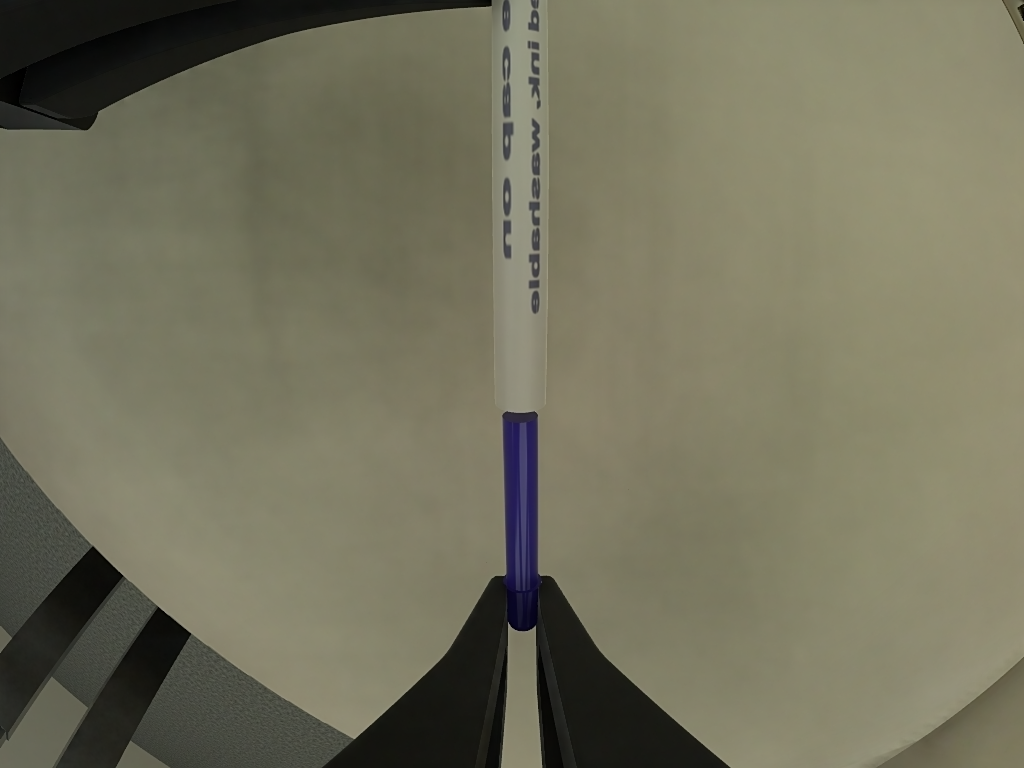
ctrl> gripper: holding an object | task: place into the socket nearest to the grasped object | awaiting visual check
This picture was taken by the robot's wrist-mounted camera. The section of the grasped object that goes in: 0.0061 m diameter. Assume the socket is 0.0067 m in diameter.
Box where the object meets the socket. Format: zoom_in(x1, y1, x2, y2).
zoom_in(400, 380, 610, 590)
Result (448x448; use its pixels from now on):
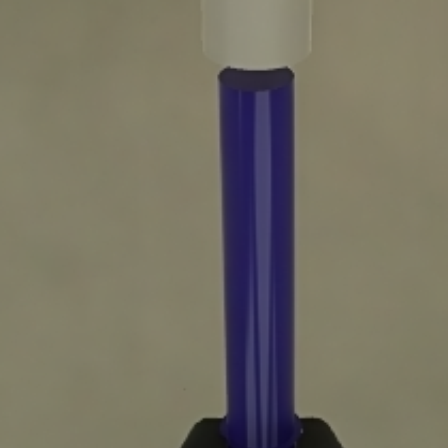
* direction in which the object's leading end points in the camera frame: [-0.02, -0.94, -0.34]

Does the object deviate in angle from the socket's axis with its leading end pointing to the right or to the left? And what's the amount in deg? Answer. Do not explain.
1 degree left

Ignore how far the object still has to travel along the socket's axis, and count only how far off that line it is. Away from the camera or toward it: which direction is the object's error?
Away from the camera.

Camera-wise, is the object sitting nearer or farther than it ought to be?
farther
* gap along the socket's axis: 3.1 mm
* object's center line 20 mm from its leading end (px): (259, 287)
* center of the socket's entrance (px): (256, 48)
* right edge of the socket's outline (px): (302, 48)
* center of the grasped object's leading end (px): (256, 75)
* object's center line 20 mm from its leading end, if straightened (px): (255, 286)
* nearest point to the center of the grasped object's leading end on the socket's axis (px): (256, 85)
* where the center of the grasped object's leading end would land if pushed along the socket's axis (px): (256, 38)
